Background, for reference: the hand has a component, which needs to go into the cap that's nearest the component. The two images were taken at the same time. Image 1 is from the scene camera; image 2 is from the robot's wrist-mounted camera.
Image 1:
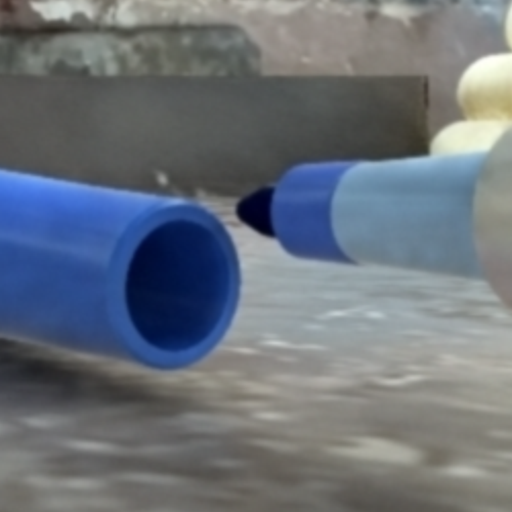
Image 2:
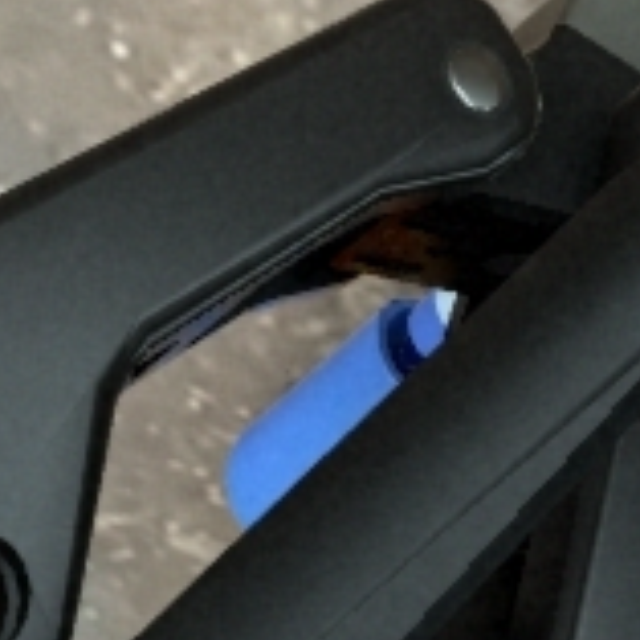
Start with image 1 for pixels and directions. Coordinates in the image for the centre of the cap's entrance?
(178, 285)
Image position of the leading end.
(241, 210)
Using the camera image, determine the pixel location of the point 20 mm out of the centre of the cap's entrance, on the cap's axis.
(361, 318)
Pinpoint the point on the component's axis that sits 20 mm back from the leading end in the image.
(444, 215)
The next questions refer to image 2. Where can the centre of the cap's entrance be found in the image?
(423, 350)
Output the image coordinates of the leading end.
(405, 362)
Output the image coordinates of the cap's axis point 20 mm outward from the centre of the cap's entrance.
(513, 263)
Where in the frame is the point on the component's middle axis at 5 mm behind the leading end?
(426, 342)
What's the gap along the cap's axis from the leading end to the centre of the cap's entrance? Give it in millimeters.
4 mm
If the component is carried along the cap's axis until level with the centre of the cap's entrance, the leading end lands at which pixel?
(389, 377)
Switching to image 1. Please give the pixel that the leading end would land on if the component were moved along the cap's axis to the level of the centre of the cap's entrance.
(213, 207)
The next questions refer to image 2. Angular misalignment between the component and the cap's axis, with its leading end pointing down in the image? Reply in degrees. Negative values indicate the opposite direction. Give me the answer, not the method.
0
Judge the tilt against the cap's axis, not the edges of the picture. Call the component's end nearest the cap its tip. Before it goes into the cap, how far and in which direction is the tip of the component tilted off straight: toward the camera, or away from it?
3° away from the camera
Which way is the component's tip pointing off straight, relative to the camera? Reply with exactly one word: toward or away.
away
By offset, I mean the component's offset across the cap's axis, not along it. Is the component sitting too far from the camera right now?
No
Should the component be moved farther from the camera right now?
Yes
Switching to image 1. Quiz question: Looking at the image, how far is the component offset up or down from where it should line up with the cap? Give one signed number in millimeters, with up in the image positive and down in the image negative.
+7 mm
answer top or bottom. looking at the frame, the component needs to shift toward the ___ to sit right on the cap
bottom
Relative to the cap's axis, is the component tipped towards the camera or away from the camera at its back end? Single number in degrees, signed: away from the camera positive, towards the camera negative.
1
